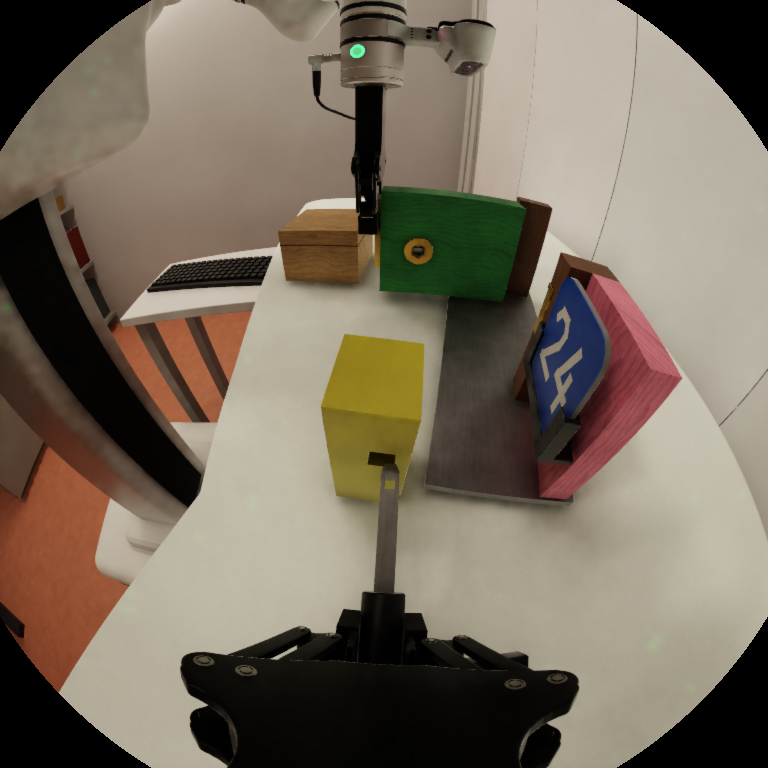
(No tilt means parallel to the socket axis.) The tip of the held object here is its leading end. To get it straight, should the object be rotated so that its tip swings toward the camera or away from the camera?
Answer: Away from the camera
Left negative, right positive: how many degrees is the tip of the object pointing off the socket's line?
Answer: -4°
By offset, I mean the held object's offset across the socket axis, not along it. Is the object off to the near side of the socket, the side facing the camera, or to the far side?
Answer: near
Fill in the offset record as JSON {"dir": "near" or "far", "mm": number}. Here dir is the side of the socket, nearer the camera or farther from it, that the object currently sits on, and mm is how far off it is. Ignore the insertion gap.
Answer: {"dir": "near", "mm": 6.2}
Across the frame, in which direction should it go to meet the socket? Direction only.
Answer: left
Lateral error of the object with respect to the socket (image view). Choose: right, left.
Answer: Right
